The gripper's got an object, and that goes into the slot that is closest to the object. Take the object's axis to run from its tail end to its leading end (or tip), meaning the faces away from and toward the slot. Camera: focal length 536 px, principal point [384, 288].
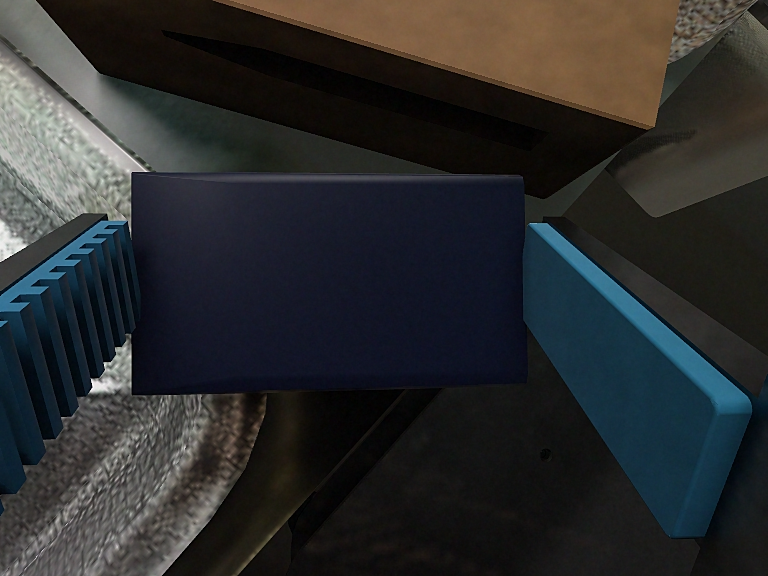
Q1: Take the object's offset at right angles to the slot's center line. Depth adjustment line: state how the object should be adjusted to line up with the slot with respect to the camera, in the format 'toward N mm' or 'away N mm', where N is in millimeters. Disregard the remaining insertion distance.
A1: away 0.9 mm

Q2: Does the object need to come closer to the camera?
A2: No.

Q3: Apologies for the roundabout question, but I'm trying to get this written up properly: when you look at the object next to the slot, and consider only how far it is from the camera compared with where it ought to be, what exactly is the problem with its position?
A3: It's too close to the camera

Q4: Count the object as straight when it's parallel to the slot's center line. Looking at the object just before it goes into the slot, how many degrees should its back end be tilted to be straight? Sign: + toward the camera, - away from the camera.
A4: +3.0°

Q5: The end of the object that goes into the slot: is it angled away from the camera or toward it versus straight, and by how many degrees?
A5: Toward the camera, 3.0°

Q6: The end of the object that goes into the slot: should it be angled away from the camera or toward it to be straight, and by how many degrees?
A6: Away from the camera, 3.0°

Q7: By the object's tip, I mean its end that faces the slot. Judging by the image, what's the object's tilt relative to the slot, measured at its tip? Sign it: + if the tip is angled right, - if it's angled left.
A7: -15.7°

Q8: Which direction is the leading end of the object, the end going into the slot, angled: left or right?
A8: left

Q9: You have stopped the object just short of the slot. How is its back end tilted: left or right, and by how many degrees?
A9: Right, 15.7°
